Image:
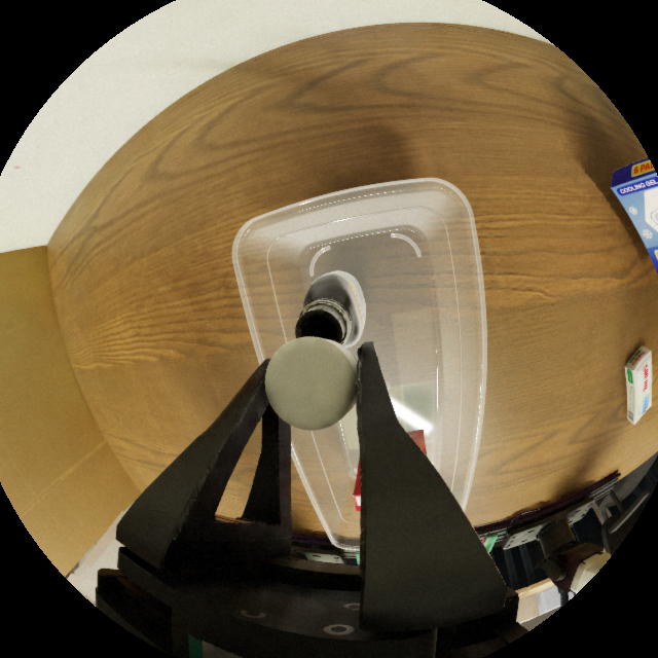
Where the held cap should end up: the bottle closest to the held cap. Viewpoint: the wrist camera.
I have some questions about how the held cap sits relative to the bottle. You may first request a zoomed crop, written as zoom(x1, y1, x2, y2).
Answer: zoom(270, 290, 440, 460)
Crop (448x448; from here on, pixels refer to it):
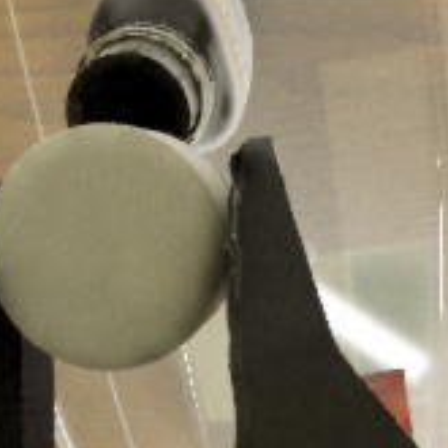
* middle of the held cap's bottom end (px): (132, 239)
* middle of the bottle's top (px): (125, 116)
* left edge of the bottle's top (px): (64, 112)
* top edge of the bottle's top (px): (125, 52)
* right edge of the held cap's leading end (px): (242, 249)
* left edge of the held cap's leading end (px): (31, 227)
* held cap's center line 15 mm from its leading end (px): (97, 249)
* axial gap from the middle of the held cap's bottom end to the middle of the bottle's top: 38.6 mm
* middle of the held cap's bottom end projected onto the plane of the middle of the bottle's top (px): (178, 143)
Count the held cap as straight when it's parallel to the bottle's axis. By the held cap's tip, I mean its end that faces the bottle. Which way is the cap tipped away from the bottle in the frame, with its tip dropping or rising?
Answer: dropping
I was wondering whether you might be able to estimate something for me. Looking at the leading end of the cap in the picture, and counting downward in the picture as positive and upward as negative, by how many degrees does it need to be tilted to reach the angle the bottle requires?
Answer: -23°
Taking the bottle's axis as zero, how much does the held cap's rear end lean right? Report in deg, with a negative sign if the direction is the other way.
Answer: -3
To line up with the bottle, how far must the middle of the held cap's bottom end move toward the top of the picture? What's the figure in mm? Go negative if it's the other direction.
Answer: 4.8
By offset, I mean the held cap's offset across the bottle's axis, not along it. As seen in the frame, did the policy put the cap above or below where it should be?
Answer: Below
